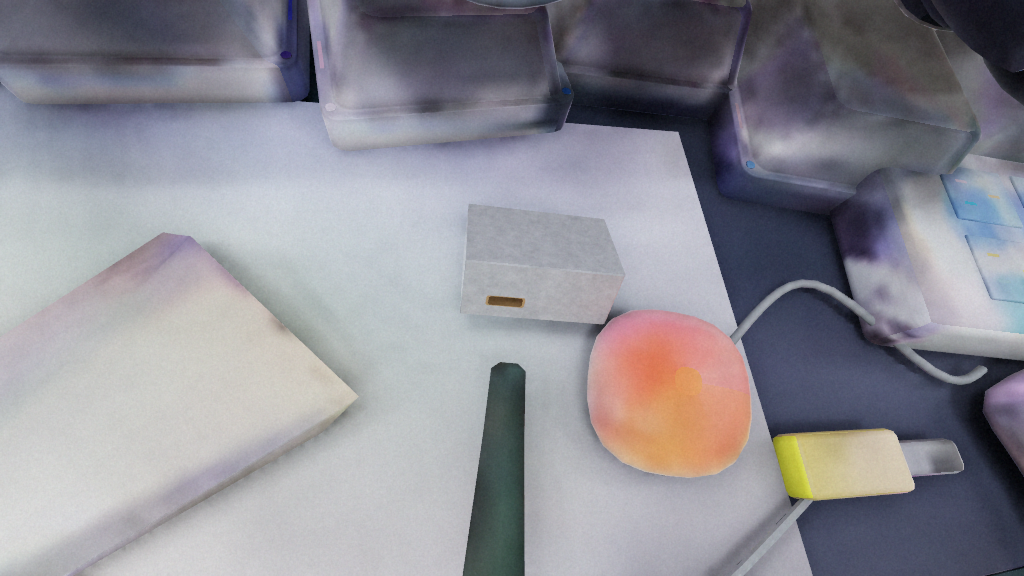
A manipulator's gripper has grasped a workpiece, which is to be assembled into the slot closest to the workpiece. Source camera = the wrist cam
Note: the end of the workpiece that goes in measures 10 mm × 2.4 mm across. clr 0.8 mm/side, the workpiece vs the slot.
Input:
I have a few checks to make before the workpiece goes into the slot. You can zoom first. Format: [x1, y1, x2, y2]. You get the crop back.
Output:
[400, 230, 690, 520]
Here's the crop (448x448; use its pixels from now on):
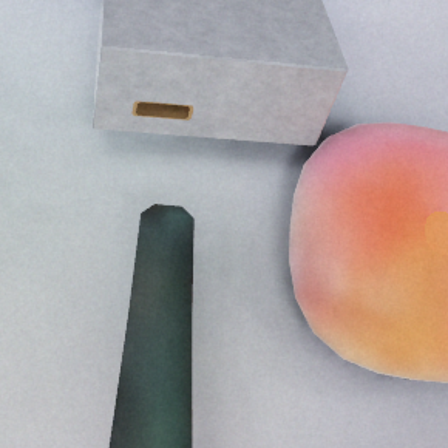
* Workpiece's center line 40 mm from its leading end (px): [154, 402]
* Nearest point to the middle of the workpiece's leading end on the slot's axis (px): [168, 210]
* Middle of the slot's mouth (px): [162, 110]
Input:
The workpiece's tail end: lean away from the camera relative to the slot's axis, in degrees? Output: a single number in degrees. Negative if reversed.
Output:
-11.3
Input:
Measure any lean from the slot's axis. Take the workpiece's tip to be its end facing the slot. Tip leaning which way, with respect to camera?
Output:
Away from the camera.
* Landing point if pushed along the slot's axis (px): [162, 109]
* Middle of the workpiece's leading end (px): [167, 209]
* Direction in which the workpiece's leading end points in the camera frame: [0.04, -0.51, 0.86]
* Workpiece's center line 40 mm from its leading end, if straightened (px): [179, 430]
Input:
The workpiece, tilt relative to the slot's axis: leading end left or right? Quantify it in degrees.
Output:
Right, 4.7°
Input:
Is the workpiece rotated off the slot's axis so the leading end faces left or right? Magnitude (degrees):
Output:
Right, 4.7°
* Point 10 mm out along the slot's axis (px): [164, 143]
